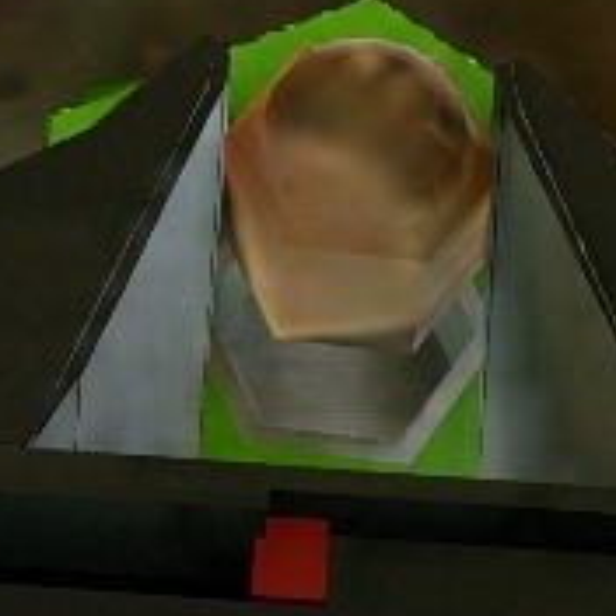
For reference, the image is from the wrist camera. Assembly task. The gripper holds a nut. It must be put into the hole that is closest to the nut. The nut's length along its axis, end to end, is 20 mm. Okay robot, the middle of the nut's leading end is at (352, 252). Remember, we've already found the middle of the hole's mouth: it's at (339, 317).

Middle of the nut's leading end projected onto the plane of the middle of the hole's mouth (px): (342, 320)
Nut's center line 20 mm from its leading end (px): (370, 99)
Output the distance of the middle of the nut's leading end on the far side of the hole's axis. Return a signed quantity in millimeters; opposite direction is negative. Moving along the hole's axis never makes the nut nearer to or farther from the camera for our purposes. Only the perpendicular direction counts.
-0.2
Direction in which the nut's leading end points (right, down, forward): [-0.02, 0.63, 0.78]
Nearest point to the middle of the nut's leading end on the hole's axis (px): (348, 249)
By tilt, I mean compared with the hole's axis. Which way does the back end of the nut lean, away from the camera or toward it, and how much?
Away from the camera, 8 degrees.
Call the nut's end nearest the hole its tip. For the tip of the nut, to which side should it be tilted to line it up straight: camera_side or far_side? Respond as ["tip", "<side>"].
["tip", "far_side"]
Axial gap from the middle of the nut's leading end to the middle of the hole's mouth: 13.7 mm
